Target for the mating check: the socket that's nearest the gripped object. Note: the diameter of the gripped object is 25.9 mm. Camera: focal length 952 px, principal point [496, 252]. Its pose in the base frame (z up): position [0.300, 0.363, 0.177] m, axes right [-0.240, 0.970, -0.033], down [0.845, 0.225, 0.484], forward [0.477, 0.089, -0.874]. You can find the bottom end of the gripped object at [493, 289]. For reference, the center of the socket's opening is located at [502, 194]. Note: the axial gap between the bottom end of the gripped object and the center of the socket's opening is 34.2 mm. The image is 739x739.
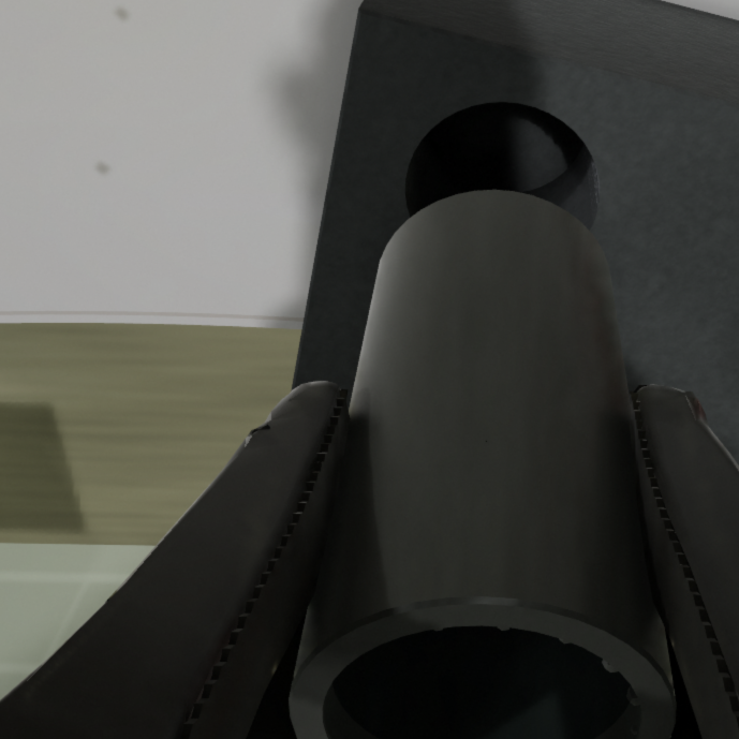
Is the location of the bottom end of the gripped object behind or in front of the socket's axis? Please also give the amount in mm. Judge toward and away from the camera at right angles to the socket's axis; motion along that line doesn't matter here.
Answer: In front, 4.7 mm
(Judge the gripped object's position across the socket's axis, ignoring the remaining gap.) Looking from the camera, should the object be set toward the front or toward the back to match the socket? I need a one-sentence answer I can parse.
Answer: It should be set toward the back.
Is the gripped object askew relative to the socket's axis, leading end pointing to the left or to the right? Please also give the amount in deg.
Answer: Left, 1 deg
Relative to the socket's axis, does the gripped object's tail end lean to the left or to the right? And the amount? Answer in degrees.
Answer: Right, 1 deg
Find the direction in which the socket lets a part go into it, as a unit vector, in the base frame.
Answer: [0.00, 0.00, -1.00]
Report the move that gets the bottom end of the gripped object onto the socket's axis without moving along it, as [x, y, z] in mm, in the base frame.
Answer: [4.5, 1.1, 0.0]
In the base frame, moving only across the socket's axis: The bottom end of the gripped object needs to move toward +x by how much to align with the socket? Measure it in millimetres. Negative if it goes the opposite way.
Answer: 4.5
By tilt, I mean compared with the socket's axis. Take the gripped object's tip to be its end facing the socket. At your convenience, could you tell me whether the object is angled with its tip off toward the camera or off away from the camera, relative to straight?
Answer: Toward
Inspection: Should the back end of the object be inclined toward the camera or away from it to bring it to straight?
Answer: The back end should be inclined 4° toward the camera.
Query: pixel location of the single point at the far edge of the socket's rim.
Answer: [496, 278]
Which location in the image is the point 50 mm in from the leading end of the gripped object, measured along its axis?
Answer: [482, 722]
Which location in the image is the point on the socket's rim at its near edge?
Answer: [508, 102]
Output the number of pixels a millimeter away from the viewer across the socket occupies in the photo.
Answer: 6.2
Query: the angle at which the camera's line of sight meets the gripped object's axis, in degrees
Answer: 36 deg
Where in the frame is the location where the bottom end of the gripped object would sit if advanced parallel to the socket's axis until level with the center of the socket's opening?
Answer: [502, 165]
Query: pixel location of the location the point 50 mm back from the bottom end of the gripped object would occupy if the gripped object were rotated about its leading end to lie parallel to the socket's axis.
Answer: [466, 687]
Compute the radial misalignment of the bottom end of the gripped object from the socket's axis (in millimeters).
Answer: 4.7 mm
